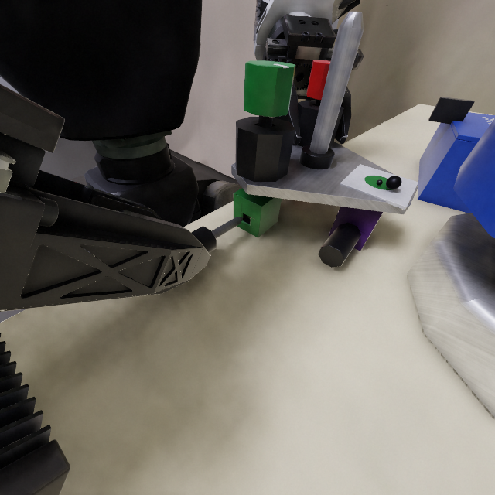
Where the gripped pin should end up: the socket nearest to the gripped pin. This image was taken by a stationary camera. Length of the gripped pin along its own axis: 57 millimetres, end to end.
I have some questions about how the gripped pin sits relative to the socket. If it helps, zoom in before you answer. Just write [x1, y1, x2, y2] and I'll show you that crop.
[170, 170, 270, 270]
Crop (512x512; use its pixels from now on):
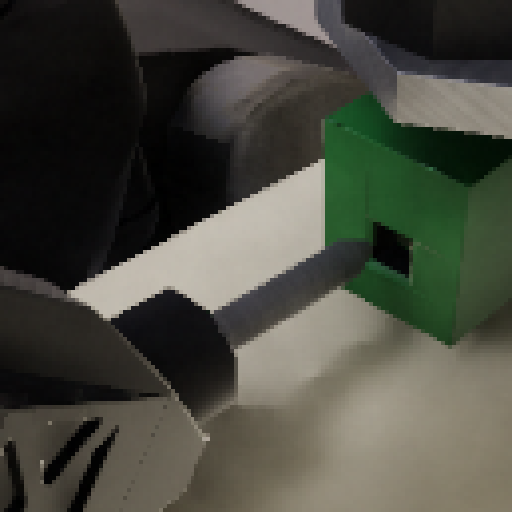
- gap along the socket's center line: 0.0034 m

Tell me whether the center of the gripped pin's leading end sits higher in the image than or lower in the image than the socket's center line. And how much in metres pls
higher, 0.0021 m

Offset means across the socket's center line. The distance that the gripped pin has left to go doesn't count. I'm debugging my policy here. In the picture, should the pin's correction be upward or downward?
Downward
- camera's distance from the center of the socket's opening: 14.5 cm
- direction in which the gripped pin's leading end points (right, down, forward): [0.63, -0.46, 0.62]
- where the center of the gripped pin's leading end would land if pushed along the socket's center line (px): [386, 234]
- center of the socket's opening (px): [389, 252]

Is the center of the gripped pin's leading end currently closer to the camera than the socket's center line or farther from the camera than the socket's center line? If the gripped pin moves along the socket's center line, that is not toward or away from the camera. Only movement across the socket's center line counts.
closer

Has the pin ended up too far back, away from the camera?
No

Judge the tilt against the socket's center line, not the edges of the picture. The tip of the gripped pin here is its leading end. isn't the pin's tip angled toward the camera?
no

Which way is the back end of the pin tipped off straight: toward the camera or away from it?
The back end is tipped toward the camera.
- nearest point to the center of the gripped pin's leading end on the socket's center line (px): [372, 264]

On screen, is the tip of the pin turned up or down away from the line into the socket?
down

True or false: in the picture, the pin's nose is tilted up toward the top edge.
False
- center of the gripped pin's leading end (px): [368, 246]
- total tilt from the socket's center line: 4°
